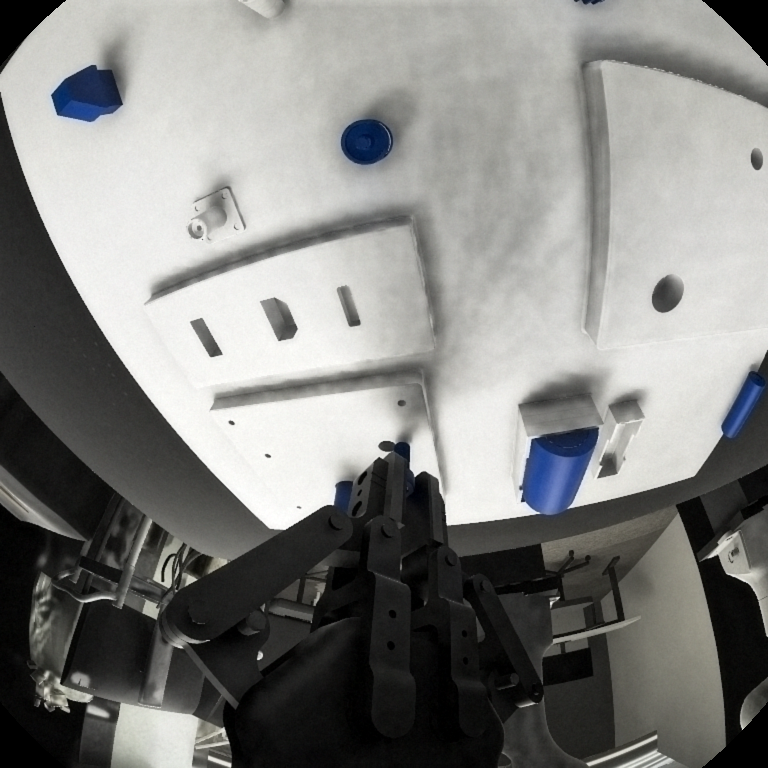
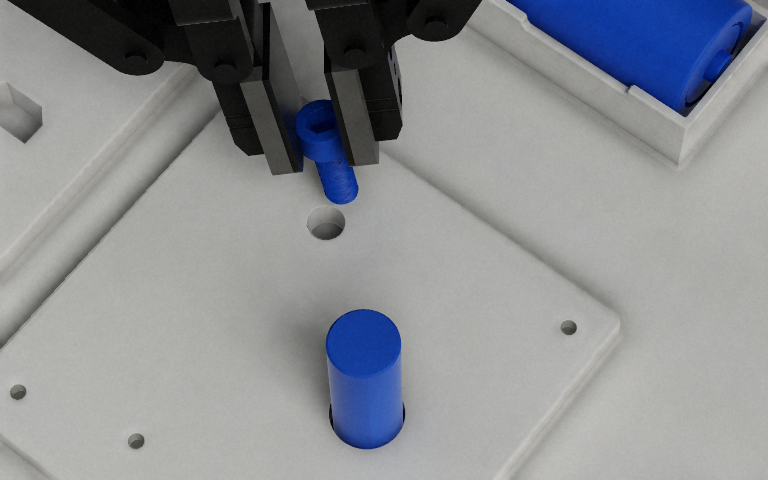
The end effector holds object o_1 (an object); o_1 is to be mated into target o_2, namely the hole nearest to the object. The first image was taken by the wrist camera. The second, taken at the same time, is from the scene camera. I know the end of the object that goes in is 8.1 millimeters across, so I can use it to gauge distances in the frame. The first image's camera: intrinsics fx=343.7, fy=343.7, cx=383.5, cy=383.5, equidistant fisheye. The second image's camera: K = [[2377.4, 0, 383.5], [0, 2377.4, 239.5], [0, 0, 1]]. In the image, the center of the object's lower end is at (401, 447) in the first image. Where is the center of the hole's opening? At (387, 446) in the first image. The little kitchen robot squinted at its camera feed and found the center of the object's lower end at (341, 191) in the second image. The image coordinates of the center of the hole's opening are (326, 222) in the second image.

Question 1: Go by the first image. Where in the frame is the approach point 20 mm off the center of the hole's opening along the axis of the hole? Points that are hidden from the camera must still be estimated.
(385, 480)

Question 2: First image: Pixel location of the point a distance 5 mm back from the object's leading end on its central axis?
(401, 454)

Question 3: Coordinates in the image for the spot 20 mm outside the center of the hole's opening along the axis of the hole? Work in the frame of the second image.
(322, 184)

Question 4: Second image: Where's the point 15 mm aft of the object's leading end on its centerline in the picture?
(330, 154)

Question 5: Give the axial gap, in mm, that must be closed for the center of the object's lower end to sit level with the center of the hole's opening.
2.5 mm

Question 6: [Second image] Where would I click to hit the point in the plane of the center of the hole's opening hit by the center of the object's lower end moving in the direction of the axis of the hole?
(342, 195)

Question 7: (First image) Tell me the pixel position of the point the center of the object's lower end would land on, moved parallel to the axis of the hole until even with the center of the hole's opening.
(402, 443)

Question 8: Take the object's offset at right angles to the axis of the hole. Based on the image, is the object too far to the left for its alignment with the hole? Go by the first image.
No

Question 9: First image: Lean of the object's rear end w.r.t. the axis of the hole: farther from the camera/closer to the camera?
closer

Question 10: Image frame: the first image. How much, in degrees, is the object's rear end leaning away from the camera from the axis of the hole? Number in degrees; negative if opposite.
-12

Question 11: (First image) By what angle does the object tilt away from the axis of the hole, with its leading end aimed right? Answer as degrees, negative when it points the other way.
1

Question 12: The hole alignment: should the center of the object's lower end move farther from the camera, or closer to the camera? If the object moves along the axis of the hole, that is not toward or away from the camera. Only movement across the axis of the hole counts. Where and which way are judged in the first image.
farther

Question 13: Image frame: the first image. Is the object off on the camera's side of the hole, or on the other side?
the camera's side
